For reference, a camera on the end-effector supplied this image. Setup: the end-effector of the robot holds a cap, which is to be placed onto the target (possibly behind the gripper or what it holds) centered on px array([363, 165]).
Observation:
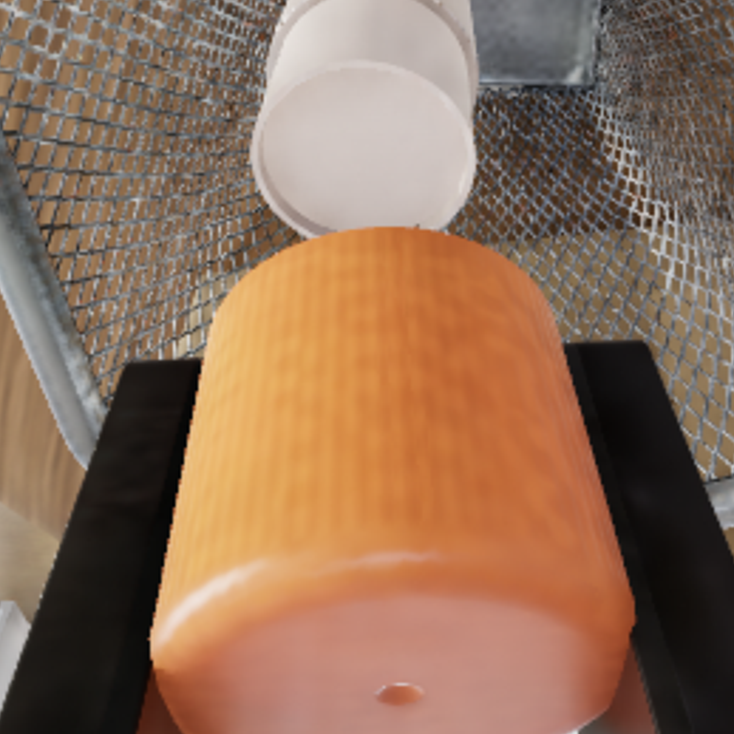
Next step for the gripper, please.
Swing the cap's tail end 4° left, pivoting on its leading end. Move the cap 3 mm left and 2 mm to the near side. Then push it straight on.
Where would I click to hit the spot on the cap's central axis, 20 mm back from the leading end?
x=395, y=615
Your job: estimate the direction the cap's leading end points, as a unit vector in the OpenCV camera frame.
[-0.06, -0.61, 0.79]
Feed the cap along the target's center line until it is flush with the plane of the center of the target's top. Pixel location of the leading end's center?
x=393, y=180
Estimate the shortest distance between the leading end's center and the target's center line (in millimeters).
4 mm
